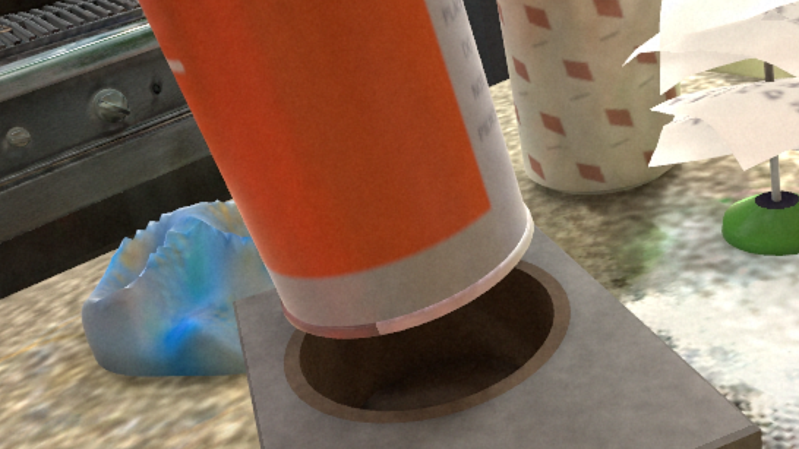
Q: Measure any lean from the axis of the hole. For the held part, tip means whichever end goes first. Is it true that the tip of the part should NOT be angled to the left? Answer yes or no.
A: no
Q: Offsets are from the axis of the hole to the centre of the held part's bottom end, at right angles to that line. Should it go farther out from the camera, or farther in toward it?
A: Farther in toward the camera, 3 mm.
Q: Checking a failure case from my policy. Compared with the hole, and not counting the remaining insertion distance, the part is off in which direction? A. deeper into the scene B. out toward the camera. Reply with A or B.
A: A
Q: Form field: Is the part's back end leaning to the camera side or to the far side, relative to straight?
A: The back end leans 2° to the far side.
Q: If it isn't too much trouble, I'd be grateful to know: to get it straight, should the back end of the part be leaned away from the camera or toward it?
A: Toward
